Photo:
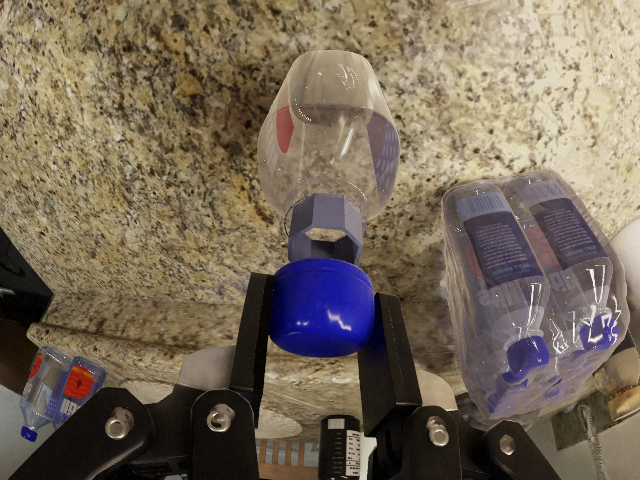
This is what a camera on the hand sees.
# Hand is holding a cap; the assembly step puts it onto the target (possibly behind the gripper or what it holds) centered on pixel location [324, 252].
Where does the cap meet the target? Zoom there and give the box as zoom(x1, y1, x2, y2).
zoom(220, 190, 440, 410)
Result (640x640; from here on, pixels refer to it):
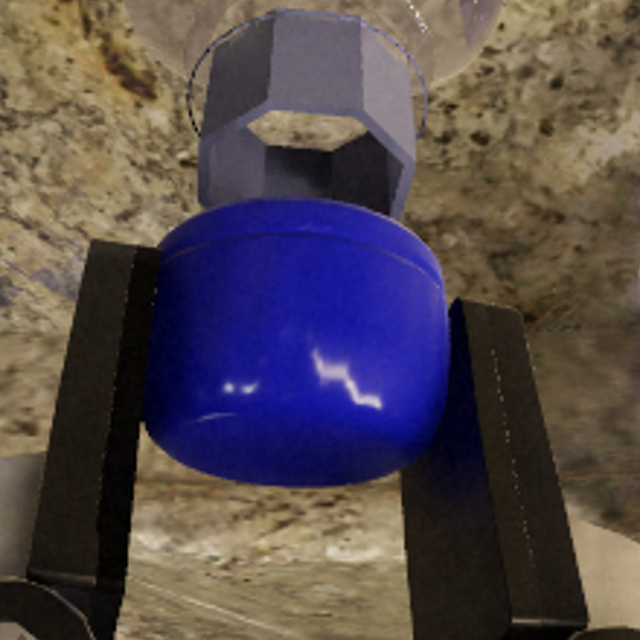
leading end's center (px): (296, 272)
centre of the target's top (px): (303, 183)
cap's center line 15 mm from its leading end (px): (289, 402)
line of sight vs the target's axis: 47 degrees
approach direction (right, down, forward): [0.05, -0.70, 0.71]
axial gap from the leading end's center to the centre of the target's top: 13 mm
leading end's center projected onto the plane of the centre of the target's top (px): (301, 182)
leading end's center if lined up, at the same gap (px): (298, 272)
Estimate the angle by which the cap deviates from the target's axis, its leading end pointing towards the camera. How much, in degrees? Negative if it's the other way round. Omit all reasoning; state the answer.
+8
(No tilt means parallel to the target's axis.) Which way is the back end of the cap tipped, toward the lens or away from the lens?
Away from the lens
